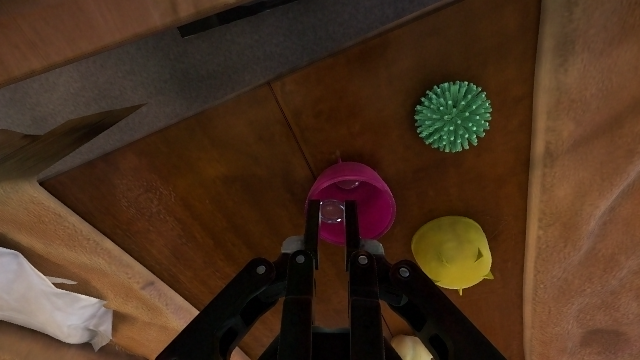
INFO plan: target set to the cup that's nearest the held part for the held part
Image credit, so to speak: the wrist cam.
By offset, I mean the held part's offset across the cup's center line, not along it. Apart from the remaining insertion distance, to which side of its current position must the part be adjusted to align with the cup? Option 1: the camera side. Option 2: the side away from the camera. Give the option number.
2
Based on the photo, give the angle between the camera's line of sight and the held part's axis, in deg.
44 degrees
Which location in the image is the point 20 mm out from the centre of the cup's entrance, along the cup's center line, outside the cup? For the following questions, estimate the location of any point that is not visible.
x=351, y=236
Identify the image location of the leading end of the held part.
x=331, y=208
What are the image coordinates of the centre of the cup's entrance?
x=349, y=214
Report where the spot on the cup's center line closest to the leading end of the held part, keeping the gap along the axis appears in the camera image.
x=350, y=216
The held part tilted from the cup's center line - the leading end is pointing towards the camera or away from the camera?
towards
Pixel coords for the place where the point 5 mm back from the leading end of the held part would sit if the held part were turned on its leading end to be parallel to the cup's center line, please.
x=331, y=213
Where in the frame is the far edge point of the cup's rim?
x=350, y=244
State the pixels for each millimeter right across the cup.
1.5
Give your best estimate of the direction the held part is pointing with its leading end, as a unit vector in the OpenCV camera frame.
[0.03, -0.62, 0.78]
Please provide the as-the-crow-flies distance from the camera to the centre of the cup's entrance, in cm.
18.1 cm
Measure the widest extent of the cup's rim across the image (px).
84 px
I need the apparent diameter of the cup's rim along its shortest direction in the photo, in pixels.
64 px
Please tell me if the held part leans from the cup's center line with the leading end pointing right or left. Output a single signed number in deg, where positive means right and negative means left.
0
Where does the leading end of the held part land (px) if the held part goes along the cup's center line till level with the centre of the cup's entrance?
x=331, y=206
